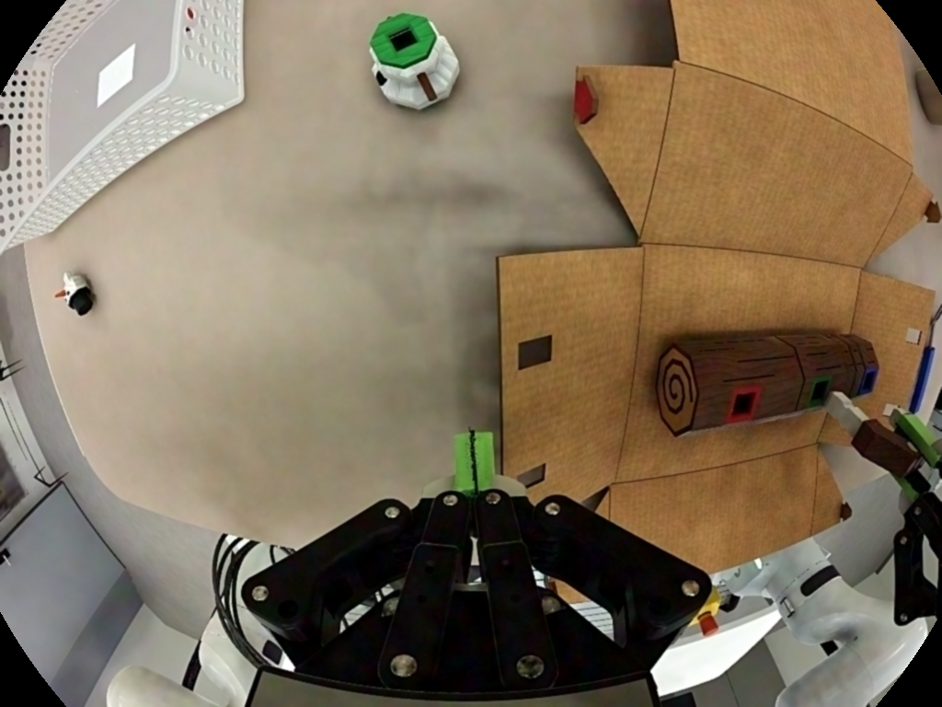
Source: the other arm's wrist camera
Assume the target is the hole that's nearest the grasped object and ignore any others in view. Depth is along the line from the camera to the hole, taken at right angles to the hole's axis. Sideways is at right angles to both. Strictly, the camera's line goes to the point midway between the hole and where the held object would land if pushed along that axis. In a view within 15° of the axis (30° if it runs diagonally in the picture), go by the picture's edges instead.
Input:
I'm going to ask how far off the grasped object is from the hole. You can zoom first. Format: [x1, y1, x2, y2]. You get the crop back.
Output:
[790, 360, 890, 460]
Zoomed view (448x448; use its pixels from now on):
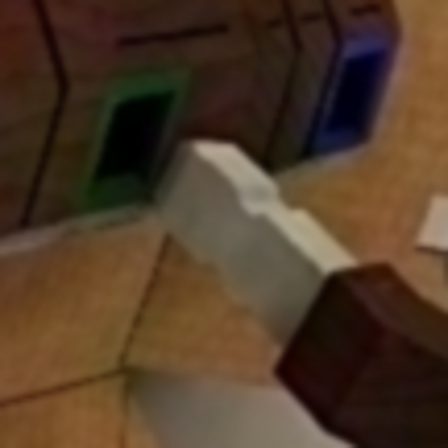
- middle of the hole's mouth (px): (132, 143)
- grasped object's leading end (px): (180, 167)
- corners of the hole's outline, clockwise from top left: (118, 101), (172, 93), (144, 183), (90, 193)
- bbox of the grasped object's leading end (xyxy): [147, 136, 212, 198]
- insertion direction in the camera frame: [0.02, -0.36, 0.93]
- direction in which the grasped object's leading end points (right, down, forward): [0.01, -0.48, 0.88]
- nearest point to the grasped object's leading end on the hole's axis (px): (166, 167)
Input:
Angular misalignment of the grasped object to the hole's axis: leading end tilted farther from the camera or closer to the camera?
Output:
closer
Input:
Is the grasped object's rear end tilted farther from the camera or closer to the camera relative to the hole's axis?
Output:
farther
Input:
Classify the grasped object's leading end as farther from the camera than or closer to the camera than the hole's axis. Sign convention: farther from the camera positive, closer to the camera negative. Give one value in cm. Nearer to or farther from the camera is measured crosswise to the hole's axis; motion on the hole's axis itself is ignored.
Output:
0.40
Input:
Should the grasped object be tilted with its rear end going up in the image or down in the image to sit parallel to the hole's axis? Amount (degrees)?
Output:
7 degrees up
